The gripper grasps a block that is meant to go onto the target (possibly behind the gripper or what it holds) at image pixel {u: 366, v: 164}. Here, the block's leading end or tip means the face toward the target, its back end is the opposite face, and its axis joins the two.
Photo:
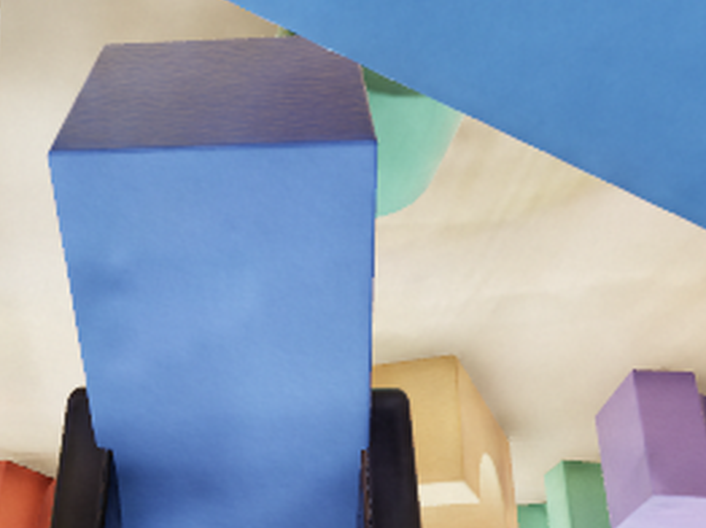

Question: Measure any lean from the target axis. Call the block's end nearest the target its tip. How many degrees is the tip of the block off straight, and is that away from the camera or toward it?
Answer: 27.5°, away from the camera
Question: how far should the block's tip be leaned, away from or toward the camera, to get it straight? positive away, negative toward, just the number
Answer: -27.5°
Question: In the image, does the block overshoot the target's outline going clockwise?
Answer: No.
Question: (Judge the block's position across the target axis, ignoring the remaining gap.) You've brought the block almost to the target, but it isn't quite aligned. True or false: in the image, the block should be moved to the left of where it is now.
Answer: False
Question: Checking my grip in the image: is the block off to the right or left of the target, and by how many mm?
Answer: Left, 21.0 mm
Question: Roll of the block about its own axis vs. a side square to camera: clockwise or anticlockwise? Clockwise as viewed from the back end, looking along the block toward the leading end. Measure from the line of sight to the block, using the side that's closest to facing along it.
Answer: Anticlockwise
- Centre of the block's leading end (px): [240, 259]
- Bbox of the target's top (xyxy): [318, 97, 425, 220]
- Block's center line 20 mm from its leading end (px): [236, 329]
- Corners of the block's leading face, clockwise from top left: [101, 42], [355, 31], [349, 429], [154, 432]
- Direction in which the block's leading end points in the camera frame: [0.04, -0.53, 0.85]
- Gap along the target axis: 21.9 mm
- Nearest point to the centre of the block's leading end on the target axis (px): [367, 269]
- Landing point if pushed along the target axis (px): [247, 154]
